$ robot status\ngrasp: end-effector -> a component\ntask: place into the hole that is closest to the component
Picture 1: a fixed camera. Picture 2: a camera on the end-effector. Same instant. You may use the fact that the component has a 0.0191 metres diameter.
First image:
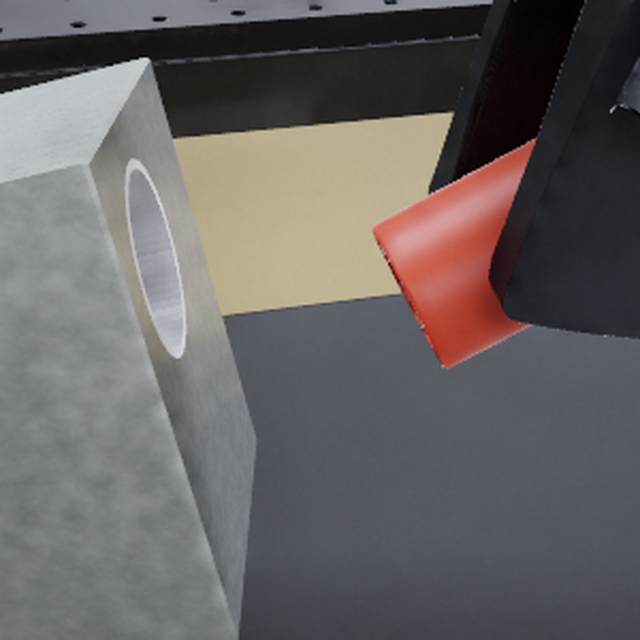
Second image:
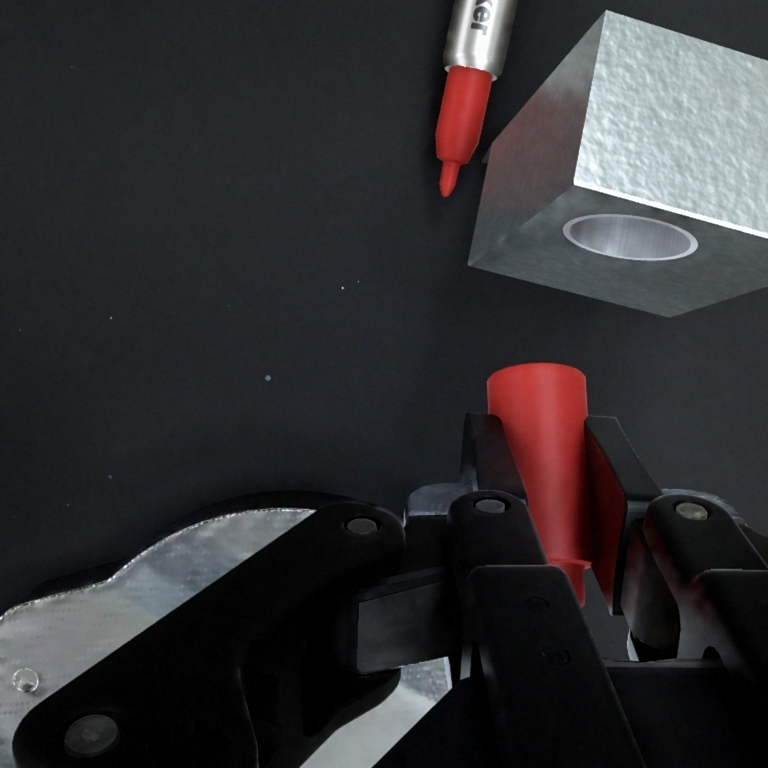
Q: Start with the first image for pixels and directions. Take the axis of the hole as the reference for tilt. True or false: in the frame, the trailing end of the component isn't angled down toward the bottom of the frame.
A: True

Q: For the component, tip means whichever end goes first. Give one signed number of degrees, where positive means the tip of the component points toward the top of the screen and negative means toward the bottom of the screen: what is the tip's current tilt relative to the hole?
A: -16.0

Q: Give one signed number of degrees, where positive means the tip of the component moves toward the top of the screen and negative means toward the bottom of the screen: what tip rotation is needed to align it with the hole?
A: 16.0

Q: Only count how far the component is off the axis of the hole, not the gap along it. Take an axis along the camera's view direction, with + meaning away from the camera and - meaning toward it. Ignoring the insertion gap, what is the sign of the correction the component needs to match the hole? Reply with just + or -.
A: +

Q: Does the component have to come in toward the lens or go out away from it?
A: out

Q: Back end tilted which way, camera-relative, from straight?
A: Away from the camera.

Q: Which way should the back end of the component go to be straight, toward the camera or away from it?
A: Toward the camera, by 2.9°.

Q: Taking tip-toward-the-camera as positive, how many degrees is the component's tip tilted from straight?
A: 2.9 degrees

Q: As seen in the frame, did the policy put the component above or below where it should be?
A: Below

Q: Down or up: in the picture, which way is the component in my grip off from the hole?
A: down

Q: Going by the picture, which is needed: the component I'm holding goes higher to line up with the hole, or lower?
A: higher
